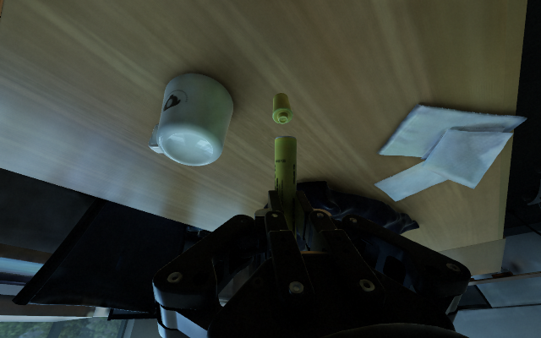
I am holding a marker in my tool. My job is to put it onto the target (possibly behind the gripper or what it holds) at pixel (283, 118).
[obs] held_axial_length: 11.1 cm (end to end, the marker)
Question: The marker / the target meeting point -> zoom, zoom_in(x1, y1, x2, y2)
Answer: zoom_in(240, 110, 340, 210)
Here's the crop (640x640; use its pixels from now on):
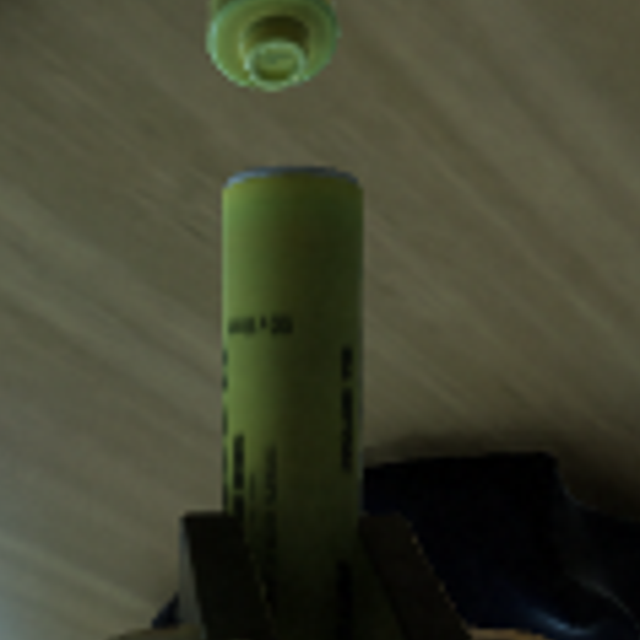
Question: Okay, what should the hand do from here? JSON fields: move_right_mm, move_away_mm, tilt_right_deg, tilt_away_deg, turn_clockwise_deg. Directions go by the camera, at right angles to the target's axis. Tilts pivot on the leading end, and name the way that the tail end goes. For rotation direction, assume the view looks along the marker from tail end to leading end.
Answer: {"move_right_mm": 0.0, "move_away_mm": -0.4, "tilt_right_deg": 7, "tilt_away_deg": -28, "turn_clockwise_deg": 0}
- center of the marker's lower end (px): (292, 183)
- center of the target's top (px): (276, 56)
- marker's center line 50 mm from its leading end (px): (290, 568)
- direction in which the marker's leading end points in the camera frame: [0.01, -0.99, 0.13]
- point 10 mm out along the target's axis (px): (282, 104)
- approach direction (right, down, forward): [-0.05, -0.80, 0.60]
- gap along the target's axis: 24 mm
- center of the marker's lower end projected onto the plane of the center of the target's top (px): (276, 58)
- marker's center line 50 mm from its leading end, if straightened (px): (334, 511)
